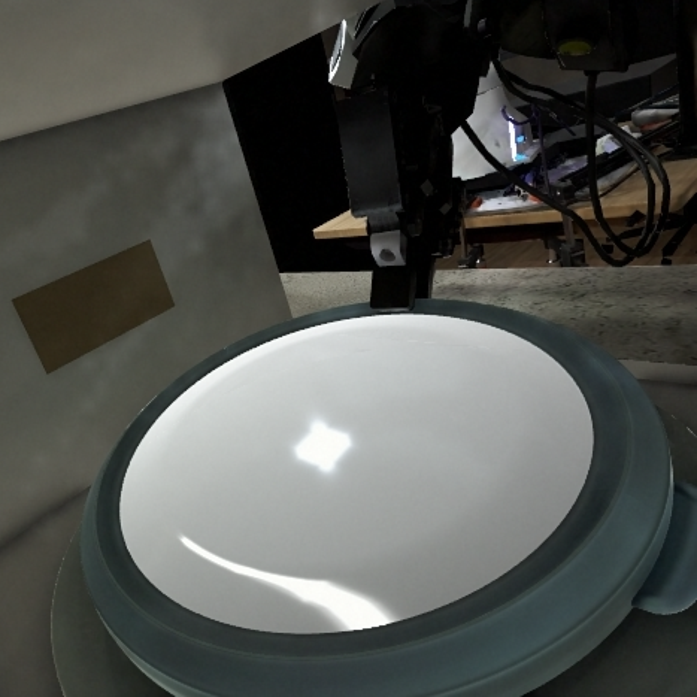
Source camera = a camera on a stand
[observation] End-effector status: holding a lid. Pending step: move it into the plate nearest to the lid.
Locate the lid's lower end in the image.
(343, 451)

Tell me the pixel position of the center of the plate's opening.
(341, 481)

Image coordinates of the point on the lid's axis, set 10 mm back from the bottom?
(337, 433)

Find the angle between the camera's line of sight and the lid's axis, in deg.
51°

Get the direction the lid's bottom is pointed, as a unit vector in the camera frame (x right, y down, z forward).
[0.34, 0.85, 0.41]

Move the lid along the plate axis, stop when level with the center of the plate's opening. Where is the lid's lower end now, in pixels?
(354, 490)

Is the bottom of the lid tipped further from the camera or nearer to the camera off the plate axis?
Further

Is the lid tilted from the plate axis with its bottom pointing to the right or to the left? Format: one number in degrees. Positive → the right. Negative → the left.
1

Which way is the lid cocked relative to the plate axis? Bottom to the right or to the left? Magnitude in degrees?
Right, 1°

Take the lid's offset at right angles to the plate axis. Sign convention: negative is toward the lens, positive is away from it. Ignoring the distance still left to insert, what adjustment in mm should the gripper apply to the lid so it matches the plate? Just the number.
9

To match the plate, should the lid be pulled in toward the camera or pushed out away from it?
Pushed out

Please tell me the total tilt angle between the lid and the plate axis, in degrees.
6°
